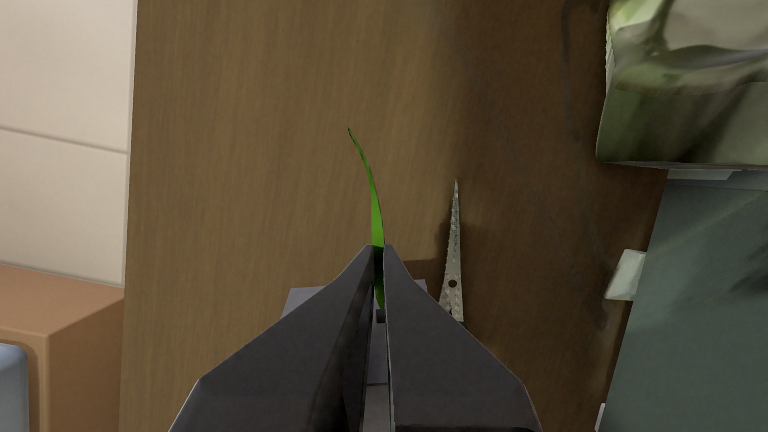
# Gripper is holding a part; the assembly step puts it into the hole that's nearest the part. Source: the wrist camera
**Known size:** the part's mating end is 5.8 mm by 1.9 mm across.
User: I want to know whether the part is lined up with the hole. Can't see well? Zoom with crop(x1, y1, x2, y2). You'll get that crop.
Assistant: crop(340, 250, 440, 350)
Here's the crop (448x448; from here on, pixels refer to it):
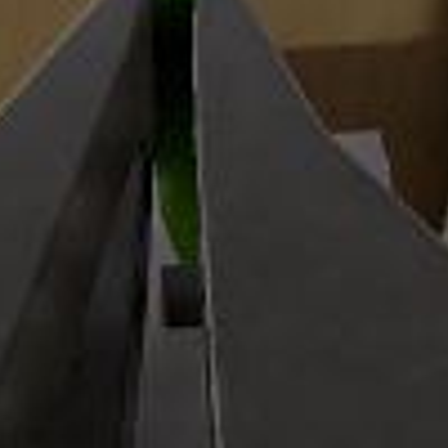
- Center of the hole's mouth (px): x=216, y=293
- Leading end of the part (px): x=191, y=256
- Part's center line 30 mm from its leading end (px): x=170, y=34
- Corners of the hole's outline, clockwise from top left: x=159, y=265, x=271, y=258, x=277, y=322, x=159, y=330
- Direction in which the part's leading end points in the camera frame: [0.06, 0.84, 0.55]
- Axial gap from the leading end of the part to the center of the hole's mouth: 2.1 mm
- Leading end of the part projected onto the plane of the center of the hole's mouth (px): x=192, y=270
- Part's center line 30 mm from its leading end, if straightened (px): x=166, y=31

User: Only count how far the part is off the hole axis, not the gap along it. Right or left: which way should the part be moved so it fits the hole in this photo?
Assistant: right

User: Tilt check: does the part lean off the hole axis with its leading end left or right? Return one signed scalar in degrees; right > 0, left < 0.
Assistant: -1

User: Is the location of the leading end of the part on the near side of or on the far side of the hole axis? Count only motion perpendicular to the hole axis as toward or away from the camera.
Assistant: Far side

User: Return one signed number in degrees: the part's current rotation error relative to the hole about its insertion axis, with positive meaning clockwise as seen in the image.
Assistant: 10

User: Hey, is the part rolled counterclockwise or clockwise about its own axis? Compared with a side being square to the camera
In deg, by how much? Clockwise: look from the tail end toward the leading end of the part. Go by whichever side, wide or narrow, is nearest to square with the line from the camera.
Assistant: Clockwise, 13°

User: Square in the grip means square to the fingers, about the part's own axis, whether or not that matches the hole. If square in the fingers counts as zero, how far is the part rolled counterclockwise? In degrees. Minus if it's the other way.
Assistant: -7

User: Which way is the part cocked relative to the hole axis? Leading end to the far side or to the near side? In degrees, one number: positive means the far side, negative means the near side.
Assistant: 1
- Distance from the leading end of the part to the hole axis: 3.8 mm
